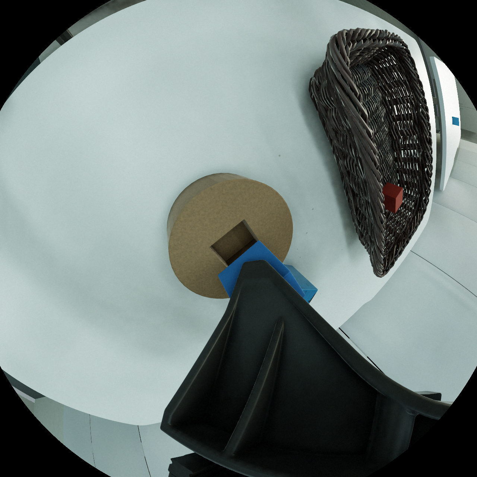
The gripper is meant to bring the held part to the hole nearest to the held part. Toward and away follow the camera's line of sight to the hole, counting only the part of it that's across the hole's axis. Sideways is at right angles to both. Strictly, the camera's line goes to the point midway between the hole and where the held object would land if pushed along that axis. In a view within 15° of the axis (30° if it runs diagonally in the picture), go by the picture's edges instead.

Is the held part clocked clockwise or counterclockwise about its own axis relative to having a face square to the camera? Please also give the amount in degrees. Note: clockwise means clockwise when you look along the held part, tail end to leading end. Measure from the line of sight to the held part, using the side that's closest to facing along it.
Counterclockwise, 5 degrees
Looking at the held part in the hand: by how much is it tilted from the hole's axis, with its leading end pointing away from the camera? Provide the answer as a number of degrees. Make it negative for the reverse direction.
-5
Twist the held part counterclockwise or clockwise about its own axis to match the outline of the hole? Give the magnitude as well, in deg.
Clockwise, 2 degrees
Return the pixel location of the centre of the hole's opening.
[238, 247]
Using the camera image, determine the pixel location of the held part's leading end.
[250, 270]
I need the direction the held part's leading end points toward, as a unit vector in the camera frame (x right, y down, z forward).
[-0.41, -0.47, 0.78]
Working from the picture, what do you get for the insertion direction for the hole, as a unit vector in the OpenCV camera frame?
[-0.37, -0.42, 0.83]
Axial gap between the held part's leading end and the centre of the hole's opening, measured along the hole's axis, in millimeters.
26.5 mm
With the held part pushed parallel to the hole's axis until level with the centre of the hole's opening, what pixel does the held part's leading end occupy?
[234, 249]
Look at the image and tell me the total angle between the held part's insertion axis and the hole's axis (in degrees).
5 degrees
